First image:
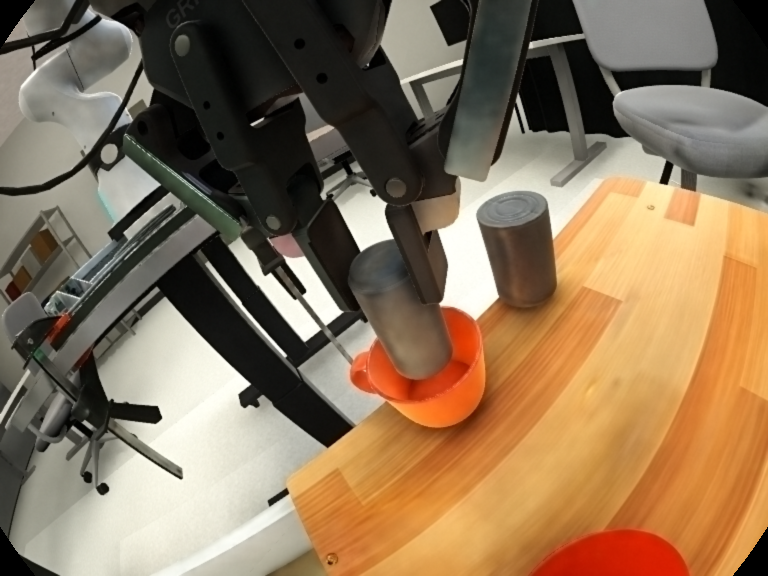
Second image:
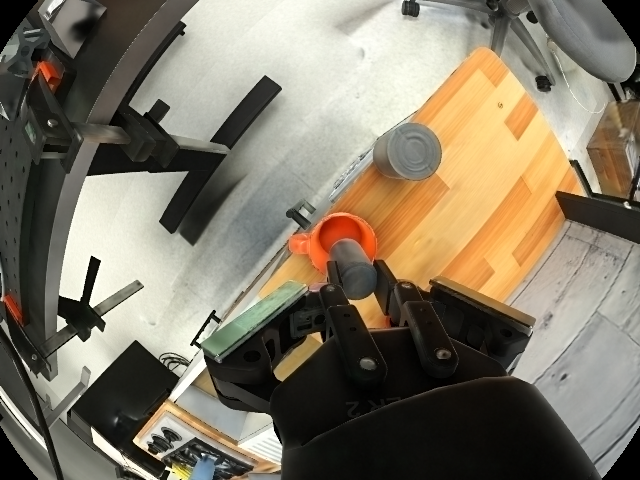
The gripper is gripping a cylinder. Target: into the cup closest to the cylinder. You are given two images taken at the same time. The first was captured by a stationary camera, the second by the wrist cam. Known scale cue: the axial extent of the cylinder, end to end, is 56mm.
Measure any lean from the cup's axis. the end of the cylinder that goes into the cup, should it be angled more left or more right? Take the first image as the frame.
right
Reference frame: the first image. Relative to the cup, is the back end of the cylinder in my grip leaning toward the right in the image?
Yes
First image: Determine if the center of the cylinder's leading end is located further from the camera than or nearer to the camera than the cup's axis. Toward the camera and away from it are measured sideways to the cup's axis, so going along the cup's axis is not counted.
nearer
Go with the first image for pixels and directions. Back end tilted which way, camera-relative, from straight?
Toward the camera.
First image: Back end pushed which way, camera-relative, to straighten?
Away from the camera.
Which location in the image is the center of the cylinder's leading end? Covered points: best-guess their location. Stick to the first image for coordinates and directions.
(422, 353)
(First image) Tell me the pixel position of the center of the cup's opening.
(420, 348)
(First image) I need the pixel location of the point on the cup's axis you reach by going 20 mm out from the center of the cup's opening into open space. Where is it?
(405, 320)
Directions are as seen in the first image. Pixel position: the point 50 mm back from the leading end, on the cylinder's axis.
(385, 269)
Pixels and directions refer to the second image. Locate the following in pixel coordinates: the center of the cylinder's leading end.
(345, 254)
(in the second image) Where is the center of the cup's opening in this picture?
(342, 248)
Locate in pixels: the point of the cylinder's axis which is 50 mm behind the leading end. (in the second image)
(357, 280)
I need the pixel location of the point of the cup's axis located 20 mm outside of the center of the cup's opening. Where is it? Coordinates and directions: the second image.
(344, 256)
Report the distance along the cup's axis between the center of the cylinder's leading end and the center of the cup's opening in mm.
2.0 mm
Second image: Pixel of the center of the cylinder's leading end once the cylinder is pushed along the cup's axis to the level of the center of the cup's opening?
(345, 253)
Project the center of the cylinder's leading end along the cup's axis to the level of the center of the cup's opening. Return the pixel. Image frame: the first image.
(424, 356)
